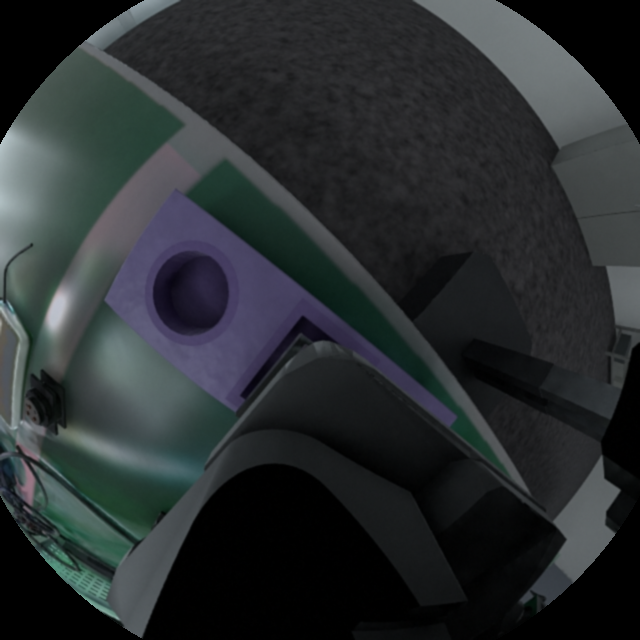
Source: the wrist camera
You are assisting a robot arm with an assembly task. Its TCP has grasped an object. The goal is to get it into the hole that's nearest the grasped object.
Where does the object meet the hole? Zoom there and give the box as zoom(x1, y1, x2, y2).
zoom(170, 260, 400, 490)
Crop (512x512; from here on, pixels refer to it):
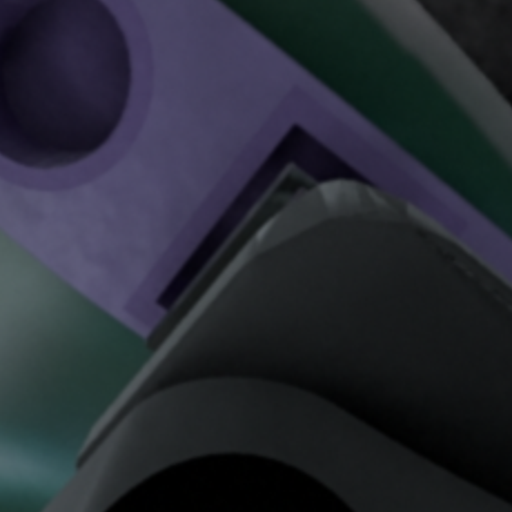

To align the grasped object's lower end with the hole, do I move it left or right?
right

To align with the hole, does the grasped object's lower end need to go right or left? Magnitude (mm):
3.0 mm right

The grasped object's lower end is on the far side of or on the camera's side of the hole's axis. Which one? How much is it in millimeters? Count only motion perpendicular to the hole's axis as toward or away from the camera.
4.6 mm to the far side

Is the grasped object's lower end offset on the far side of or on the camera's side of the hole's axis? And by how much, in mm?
4.6 mm to the far side

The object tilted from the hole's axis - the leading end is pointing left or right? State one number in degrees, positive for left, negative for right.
3.5

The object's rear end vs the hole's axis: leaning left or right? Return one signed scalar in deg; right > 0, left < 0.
3.5

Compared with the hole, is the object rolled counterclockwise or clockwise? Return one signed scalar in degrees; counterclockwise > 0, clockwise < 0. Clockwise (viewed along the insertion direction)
-0.6

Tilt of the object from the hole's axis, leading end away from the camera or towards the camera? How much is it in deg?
6.7° towards

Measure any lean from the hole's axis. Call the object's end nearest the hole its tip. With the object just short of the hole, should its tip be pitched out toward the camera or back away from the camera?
Back away from the camera

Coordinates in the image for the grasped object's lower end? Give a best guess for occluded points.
[287, 304]

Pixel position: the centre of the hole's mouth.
[295, 270]

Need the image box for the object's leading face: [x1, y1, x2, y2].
[145, 161, 428, 414]

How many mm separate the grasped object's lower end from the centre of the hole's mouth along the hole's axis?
8.0 mm

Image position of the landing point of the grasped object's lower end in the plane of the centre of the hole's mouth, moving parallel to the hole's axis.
[285, 290]

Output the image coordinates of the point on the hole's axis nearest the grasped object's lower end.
[298, 283]

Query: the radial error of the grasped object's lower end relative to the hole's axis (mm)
5.5
